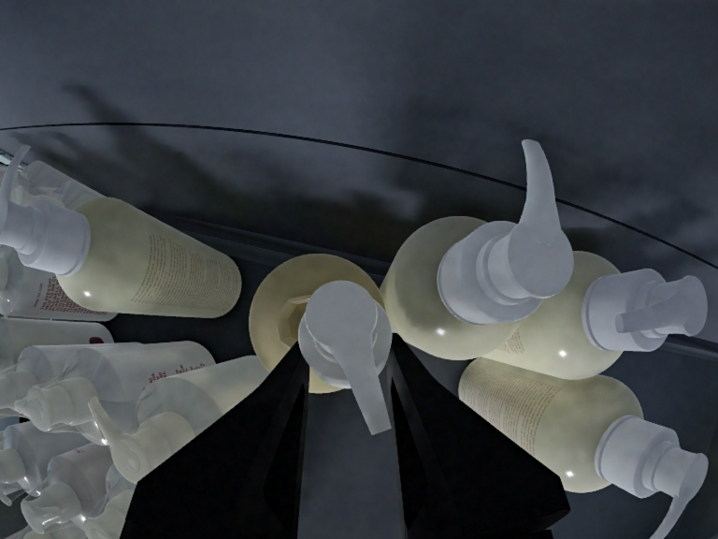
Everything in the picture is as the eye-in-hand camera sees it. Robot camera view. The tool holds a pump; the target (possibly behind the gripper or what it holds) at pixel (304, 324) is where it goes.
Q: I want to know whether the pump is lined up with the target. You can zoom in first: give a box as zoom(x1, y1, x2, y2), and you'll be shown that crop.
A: zoom(220, 200, 440, 420)
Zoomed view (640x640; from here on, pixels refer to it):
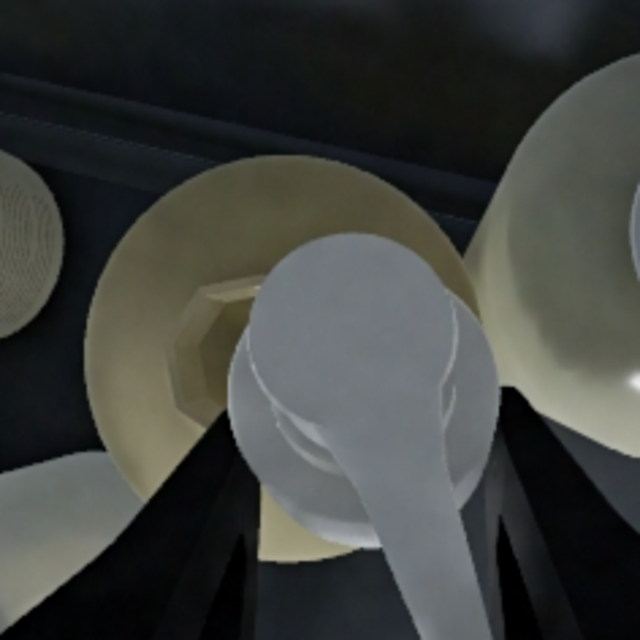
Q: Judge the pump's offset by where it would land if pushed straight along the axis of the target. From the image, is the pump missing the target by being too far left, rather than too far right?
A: No
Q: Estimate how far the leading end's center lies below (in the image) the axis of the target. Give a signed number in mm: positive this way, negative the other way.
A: +8
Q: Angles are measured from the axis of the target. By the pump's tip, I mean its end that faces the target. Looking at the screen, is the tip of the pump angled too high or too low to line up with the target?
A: Too low
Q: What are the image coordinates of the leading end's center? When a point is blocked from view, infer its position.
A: (371, 429)
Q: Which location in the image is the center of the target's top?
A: (245, 360)
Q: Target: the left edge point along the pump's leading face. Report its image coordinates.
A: (253, 427)
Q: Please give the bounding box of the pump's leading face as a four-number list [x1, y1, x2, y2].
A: [253, 317, 490, 547]
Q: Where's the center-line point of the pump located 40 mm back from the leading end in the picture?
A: (350, 326)
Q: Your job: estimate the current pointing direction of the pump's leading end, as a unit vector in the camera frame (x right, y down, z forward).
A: [0.01, 0.44, 0.90]
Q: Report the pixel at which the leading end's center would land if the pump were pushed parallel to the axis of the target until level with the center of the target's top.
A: (375, 422)
